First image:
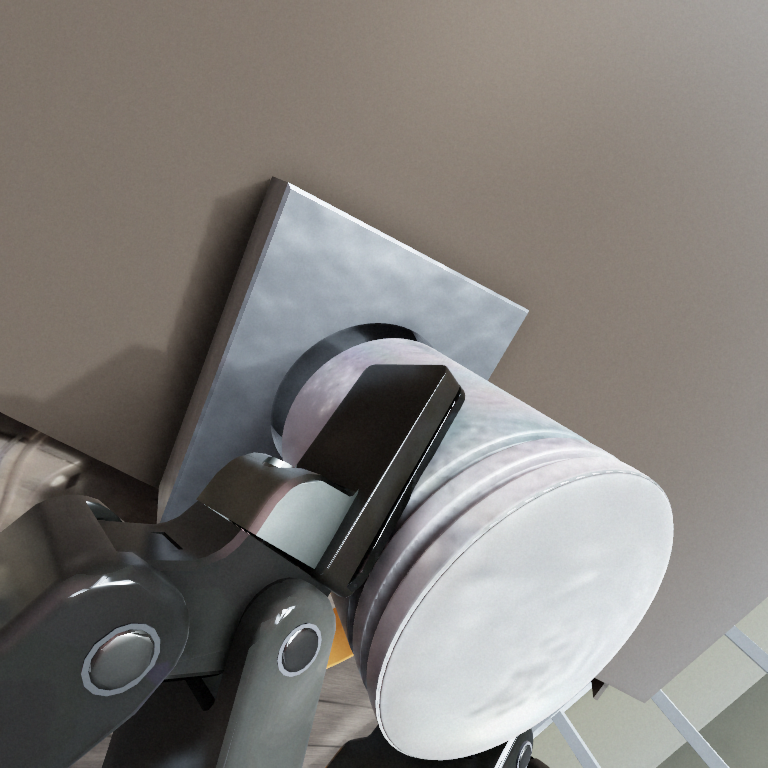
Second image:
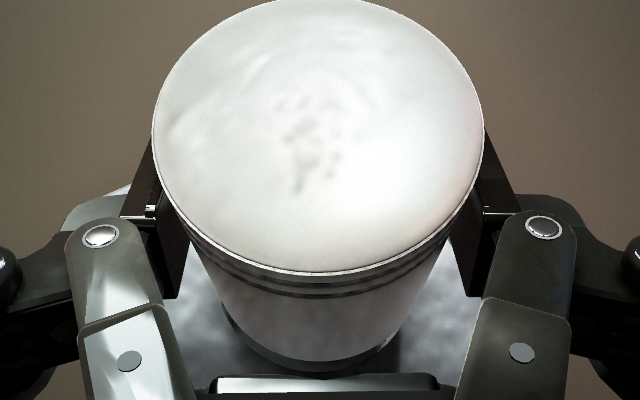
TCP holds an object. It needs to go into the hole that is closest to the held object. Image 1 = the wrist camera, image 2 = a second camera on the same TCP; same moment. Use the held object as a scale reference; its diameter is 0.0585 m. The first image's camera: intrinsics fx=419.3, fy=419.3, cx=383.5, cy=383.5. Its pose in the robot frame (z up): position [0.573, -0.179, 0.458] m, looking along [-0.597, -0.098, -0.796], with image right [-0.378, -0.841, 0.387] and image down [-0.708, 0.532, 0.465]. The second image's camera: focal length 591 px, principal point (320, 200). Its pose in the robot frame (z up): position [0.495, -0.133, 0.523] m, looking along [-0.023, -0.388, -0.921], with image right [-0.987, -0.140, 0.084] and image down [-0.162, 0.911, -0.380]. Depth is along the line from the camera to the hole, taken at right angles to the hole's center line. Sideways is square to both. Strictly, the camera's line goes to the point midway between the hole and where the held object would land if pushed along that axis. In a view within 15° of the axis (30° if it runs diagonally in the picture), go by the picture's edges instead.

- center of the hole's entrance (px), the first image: (365, 410)
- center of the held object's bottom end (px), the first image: (381, 433)
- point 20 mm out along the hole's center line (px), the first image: (389, 447)
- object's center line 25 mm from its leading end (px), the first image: (420, 480)
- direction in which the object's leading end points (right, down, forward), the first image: [-0.40, -0.37, 0.84]
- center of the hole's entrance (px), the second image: (316, 268)
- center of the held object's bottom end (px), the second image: (319, 255)
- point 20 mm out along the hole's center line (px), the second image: (322, 248)
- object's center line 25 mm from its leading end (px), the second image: (318, 217)
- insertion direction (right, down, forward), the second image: [-0.08, 0.38, 0.92]
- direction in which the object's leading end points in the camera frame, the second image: [0.00, 0.44, 0.90]
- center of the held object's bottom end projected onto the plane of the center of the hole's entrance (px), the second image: (315, 268)
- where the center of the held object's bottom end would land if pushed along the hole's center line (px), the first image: (365, 410)
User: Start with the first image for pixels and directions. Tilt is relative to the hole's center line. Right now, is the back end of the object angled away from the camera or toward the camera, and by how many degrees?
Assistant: Toward the camera, 5 degrees
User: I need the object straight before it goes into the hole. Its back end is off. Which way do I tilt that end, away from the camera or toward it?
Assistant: Away from the camera.
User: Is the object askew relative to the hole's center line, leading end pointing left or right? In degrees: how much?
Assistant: left, 3°
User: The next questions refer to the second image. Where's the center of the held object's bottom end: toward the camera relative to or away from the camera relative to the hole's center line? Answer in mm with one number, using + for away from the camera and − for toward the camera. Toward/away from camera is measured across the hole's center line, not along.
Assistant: +0.1
